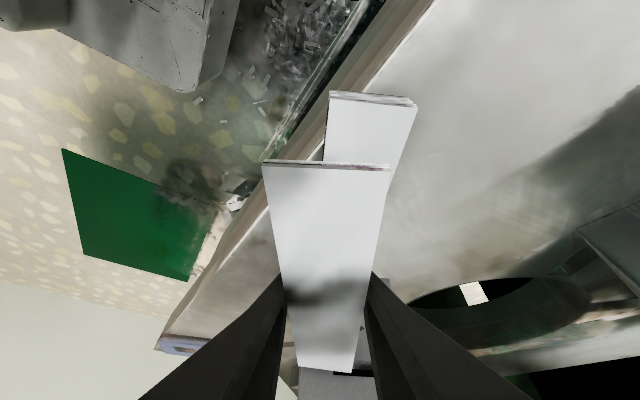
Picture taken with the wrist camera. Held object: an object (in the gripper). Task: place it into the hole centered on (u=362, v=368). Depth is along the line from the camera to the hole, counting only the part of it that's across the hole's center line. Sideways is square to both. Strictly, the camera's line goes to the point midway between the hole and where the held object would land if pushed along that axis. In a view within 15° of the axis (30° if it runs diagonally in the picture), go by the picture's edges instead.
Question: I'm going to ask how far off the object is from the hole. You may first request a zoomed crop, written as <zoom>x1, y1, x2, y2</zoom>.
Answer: <zoom>210, 160, 450, 400</zoom>
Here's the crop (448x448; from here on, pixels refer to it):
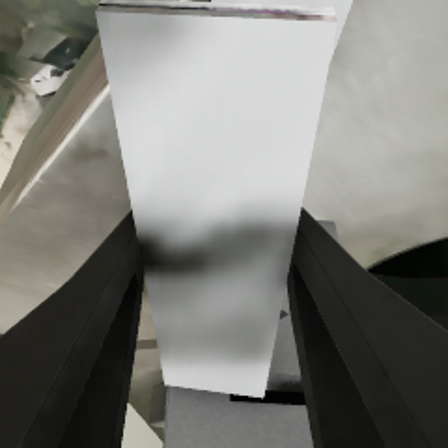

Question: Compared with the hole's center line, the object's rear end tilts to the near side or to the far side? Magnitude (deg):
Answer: Far side, 1°

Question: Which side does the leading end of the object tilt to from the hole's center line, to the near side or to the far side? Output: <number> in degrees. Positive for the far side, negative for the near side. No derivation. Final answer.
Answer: -1

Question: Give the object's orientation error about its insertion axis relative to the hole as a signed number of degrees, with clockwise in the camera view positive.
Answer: 5°

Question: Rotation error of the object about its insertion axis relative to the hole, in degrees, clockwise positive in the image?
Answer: +5

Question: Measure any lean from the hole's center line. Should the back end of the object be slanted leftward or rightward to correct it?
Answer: It should be slanted rightward.

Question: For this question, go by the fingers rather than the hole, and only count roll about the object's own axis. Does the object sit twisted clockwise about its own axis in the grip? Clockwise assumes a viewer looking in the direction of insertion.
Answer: Yes

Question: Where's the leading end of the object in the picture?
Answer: [214, 384]

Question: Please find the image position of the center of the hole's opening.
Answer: [284, 388]

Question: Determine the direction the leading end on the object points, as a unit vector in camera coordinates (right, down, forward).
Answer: [0.01, 0.81, 0.59]

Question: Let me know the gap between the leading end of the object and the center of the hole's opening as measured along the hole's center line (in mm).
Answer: 2.0 mm

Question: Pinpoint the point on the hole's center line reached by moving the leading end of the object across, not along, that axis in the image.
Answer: [286, 387]

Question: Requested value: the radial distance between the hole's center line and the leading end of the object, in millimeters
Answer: 26.6 mm
